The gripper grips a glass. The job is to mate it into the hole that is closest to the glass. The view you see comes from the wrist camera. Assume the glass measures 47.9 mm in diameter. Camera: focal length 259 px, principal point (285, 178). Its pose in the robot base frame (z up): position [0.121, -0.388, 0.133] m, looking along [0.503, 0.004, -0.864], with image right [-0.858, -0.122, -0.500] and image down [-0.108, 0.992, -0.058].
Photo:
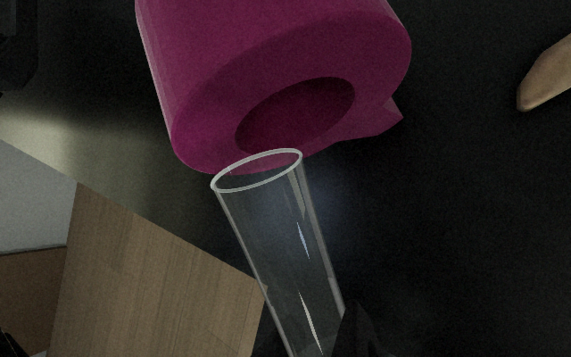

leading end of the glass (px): (257, 171)
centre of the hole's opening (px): (295, 122)
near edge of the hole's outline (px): (290, 85)
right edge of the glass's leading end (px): (302, 153)
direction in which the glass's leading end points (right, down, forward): [-0.36, -0.91, 0.23]
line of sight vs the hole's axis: 64 degrees
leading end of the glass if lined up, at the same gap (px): (299, 130)
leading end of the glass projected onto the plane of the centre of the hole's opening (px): (255, 164)
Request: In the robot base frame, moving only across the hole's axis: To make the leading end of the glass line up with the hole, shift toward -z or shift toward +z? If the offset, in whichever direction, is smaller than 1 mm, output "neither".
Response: +z
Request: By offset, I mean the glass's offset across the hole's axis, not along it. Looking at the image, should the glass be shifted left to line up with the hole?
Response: No
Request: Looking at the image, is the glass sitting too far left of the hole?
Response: Yes
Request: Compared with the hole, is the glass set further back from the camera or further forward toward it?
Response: Further back
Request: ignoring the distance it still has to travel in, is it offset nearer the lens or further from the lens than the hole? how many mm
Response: further from the lens, 26.0 mm
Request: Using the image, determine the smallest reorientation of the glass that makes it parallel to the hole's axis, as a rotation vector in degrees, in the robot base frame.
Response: [2, 1, 2]
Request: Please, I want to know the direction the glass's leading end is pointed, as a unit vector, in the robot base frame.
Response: [0.52, -0.85, 0.04]
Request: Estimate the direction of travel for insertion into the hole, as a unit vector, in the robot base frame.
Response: [0.54, -0.84, 0.00]
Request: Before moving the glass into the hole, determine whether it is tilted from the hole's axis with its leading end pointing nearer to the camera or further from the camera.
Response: nearer
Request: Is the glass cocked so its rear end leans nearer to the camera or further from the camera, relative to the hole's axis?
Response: further
